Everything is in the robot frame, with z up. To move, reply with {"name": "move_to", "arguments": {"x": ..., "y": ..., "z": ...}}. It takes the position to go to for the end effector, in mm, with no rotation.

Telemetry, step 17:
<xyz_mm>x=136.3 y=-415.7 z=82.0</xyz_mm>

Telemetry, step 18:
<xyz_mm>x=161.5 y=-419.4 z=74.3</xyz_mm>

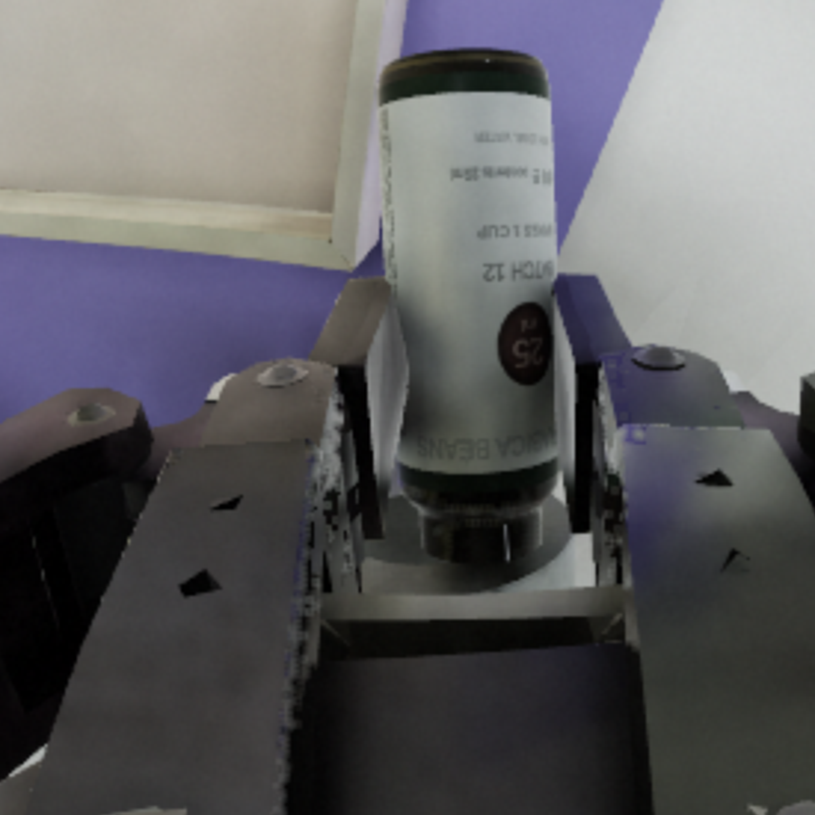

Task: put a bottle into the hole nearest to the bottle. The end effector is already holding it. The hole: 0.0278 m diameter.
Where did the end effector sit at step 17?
x=136.3 y=-415.7 z=82.0
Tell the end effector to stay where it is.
{"name": "move_to", "arguments": {"x": 161.5, "y": -419.4, "z": 74.3}}
